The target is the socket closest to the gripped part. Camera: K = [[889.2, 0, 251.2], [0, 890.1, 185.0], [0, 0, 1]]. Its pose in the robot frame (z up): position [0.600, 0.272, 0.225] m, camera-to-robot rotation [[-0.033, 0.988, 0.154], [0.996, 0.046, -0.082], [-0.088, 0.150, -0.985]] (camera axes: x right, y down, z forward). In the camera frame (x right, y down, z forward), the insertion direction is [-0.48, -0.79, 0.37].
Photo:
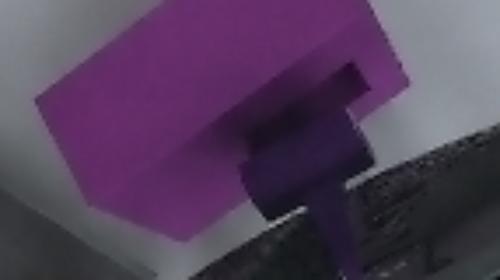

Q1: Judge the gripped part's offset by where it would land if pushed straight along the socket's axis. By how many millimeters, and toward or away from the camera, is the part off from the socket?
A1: 7 mm toward the camera.
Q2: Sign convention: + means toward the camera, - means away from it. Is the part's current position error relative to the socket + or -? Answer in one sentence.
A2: The error is +.
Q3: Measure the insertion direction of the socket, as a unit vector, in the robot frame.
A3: [-0.71, -0.55, -0.44]
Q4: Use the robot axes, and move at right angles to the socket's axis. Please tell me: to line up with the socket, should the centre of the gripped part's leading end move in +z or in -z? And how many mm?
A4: 6 mm -z
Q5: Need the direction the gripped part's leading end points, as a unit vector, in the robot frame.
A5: [-0.84, -0.52, -0.15]
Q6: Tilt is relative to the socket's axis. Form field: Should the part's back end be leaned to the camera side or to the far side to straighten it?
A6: The back end should be leaned 18° to the camera side.
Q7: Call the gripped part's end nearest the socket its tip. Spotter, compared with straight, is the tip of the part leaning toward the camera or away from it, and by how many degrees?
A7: Toward the camera, 18°
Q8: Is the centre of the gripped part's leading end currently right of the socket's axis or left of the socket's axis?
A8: left
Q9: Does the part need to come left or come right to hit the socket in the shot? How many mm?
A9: Right, 4 mm
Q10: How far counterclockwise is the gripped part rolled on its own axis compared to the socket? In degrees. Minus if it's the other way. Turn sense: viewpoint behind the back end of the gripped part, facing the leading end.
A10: +2
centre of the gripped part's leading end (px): (292, 135)
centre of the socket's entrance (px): (304, 116)
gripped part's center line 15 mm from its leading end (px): (329, 202)
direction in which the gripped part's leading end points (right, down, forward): [-0.48, -0.87, 0.06]
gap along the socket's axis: 5 mm
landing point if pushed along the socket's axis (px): (279, 116)
